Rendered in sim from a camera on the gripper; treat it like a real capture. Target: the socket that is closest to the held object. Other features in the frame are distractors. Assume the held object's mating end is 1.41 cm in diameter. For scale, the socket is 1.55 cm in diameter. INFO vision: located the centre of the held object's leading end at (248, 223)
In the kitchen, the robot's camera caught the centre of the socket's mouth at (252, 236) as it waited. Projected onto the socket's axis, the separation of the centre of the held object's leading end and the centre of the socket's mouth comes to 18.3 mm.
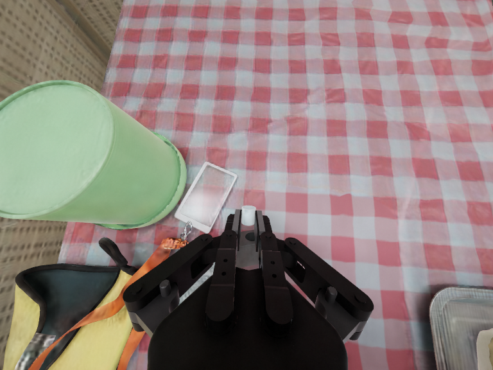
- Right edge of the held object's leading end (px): (254, 223)
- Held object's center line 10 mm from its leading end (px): (248, 214)
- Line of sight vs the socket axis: 54 degrees
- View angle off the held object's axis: 66 degrees
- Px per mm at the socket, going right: 0.9
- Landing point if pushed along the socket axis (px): (248, 237)

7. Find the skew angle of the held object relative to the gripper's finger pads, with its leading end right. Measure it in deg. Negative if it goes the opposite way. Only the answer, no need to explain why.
0

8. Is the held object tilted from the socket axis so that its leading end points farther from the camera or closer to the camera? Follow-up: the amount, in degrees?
8 degrees closer

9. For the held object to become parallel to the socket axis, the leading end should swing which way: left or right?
Right

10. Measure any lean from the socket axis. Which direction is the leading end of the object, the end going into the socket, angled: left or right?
left

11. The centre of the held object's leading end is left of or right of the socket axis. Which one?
Left

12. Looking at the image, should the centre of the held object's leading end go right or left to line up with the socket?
Right

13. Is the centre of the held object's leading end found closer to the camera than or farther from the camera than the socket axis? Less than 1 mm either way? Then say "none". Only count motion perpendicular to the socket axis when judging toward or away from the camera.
Closer
